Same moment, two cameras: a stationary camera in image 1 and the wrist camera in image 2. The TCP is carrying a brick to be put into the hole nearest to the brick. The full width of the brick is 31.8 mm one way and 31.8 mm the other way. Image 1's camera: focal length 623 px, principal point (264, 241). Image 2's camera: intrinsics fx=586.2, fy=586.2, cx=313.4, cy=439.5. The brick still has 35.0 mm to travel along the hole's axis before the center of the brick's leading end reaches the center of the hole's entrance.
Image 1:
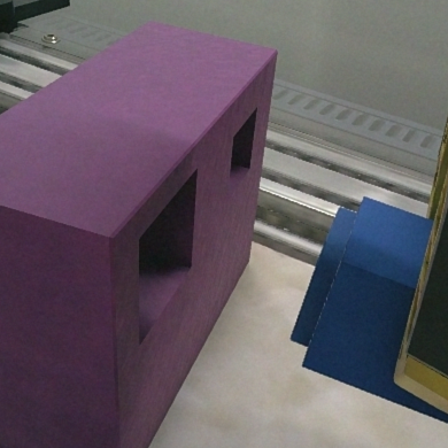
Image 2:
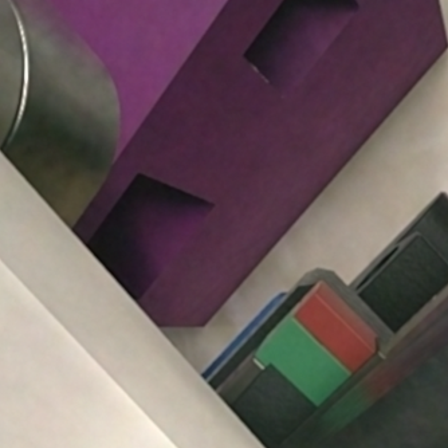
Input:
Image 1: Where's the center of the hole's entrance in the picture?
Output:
(169, 255)

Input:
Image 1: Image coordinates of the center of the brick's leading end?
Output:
(314, 271)

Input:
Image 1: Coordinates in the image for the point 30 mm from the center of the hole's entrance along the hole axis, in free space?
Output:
(286, 289)

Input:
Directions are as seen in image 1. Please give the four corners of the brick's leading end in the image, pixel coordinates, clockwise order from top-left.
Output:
(341, 201), (311, 283), (287, 345), (318, 257)

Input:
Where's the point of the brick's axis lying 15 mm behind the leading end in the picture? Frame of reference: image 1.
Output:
(373, 293)

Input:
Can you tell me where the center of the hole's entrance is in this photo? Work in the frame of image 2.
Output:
(139, 245)

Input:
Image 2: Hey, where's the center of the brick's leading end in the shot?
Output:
(254, 336)

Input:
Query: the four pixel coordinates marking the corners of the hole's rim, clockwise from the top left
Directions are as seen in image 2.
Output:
(138, 172), (215, 204), (139, 299), (50, 293)

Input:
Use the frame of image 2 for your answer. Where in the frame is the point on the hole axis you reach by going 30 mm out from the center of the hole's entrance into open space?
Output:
(223, 341)

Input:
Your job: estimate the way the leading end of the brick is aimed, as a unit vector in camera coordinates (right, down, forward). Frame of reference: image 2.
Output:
[-0.68, -0.73, -0.02]

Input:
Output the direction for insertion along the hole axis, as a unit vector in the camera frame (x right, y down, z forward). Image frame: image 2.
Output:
[-0.66, -0.75, 0.07]

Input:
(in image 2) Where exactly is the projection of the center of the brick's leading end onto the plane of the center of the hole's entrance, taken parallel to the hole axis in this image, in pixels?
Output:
(151, 221)

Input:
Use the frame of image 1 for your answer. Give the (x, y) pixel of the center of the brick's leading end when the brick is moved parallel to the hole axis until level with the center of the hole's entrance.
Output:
(180, 233)

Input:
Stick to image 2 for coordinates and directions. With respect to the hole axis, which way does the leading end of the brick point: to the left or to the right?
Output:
Left

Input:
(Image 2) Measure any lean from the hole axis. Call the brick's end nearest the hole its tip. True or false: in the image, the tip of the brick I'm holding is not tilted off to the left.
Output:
False

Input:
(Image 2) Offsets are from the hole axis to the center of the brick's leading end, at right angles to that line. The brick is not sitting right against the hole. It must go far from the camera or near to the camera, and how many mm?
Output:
Far from the camera, by 4.2 mm.

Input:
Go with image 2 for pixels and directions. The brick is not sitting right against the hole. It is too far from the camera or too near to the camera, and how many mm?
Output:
Too near to the camera, by 4.2 mm.

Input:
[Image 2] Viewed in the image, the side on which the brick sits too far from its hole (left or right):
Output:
Right

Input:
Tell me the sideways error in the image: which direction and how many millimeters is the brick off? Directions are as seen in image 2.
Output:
Right, 5.9 mm

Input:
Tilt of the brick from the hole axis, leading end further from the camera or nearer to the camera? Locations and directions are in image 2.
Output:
Nearer

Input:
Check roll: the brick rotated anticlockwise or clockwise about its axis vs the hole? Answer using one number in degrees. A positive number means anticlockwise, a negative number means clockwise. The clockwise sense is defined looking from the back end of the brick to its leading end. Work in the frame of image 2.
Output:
-4

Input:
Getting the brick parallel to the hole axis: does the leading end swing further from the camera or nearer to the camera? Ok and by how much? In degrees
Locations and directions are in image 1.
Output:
3 degrees further

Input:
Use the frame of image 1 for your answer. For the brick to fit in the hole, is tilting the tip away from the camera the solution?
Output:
Yes

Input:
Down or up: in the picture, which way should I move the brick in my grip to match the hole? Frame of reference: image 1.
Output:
down
